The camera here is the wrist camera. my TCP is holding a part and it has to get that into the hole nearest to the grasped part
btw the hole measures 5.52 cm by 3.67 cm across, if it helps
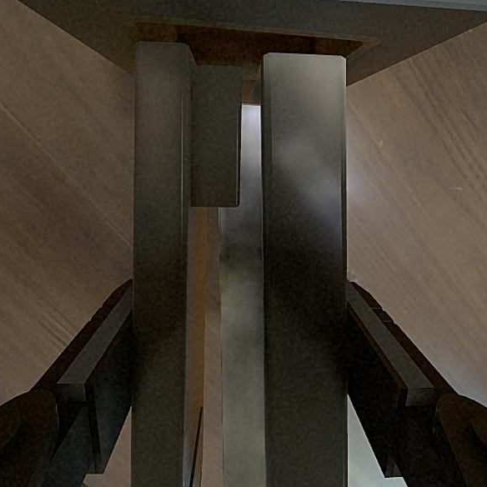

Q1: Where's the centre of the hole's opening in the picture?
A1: (250, 62)
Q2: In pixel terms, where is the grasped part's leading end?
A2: (243, 77)
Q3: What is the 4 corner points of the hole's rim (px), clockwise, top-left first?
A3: (132, 21), (374, 36), (309, 83), (178, 77)
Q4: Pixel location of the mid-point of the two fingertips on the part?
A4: (242, 290)
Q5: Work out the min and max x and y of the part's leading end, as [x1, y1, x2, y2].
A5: [132, 38, 354, 98]
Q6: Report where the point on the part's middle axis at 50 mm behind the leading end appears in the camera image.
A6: (240, 228)
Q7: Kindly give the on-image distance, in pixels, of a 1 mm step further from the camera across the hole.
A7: 1.3
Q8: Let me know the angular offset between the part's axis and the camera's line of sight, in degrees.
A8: 66°
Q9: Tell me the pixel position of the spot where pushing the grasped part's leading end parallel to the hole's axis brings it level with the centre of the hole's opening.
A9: (243, 62)
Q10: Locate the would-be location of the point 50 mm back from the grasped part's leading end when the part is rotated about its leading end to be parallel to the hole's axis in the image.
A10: (240, 222)
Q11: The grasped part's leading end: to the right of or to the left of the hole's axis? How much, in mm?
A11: Left, 2.1 mm
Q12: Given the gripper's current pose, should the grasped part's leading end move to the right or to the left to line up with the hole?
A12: Right
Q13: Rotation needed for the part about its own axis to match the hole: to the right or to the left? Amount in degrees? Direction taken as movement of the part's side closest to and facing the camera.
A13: Right, 1°
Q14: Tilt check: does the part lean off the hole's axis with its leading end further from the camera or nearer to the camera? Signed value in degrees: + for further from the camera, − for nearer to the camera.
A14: 7
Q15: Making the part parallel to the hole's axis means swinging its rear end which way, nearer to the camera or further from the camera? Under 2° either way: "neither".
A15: Further
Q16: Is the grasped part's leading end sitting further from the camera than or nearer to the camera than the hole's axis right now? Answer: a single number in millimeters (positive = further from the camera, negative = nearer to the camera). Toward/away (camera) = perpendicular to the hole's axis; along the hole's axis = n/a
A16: 0.3
